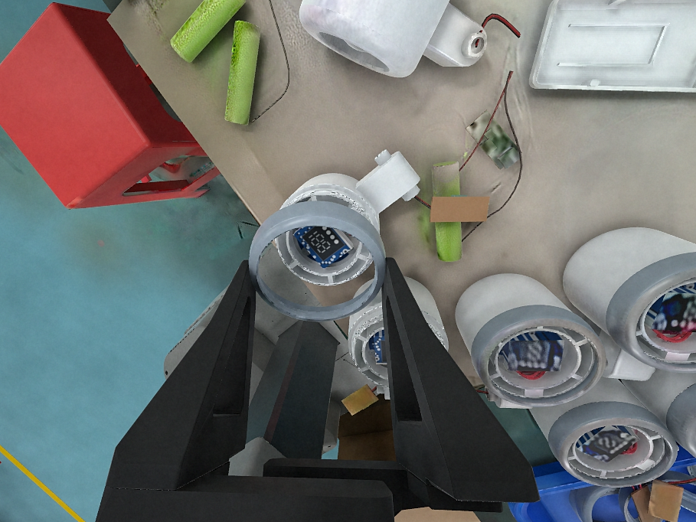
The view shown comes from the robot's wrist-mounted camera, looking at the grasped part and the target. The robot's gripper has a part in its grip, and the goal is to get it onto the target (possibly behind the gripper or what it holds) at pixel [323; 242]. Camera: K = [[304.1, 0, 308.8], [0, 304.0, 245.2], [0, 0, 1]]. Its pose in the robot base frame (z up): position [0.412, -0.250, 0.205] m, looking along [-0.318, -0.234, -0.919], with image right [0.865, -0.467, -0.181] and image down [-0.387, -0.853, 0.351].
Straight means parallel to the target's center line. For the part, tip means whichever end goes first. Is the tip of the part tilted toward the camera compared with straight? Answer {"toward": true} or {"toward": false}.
{"toward": true}
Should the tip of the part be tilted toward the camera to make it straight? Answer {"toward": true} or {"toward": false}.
{"toward": false}
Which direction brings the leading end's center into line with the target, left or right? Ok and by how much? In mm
1 mm left
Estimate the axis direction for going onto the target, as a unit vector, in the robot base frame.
[0.00, 0.00, -1.00]
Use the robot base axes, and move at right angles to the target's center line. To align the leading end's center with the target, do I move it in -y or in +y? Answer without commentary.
+y
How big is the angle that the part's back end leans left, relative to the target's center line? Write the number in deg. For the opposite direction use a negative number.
-11
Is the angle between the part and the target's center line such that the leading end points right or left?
Left
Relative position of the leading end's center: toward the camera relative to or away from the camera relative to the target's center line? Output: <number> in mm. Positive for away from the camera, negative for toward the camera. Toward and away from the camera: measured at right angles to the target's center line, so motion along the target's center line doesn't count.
0
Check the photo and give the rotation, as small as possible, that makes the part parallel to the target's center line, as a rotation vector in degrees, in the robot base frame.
[-15, 0, 0]
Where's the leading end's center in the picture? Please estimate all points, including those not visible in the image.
[317, 261]
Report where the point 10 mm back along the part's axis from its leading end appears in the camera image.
[316, 275]
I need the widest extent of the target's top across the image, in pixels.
100
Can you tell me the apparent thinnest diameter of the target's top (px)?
92
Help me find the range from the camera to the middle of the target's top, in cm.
15.8 cm
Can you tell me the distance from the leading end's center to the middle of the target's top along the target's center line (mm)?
23
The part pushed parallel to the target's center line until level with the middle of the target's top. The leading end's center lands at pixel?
[324, 243]
